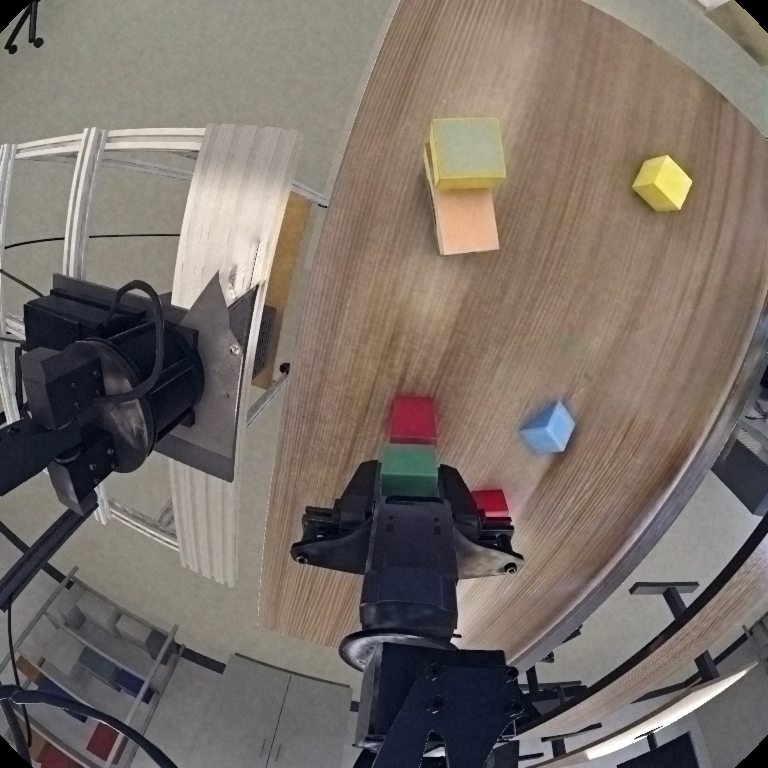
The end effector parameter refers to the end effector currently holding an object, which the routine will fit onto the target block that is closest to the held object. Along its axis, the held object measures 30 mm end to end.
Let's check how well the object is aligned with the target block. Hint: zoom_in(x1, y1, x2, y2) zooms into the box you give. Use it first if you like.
zoom_in(370, 410, 480, 520)
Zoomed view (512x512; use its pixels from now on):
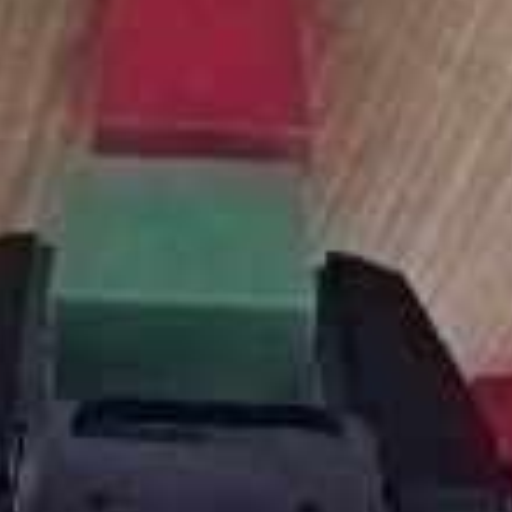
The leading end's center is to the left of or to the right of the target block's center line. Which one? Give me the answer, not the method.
Left
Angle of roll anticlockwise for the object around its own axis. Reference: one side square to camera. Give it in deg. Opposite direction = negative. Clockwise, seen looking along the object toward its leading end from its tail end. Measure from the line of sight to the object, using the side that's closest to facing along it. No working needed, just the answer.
-1.2
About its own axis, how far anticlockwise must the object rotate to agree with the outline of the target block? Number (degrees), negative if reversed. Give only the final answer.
-0.6
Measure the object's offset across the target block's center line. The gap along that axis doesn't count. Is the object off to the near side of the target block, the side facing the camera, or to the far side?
near
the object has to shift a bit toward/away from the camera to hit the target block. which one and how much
away, 1.7 mm
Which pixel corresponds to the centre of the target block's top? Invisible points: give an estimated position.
(197, 217)
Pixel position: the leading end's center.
(181, 252)
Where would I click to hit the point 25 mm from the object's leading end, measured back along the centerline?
(178, 375)
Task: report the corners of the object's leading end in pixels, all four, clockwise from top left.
(66, 151), (303, 158), (287, 345), (66, 338)
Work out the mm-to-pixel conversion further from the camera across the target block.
6.2
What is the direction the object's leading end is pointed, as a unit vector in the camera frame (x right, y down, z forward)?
[0.07, -0.37, 0.92]
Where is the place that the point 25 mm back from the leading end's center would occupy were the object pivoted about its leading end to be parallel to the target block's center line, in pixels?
(175, 374)
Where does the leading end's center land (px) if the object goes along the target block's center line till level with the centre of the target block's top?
(182, 206)
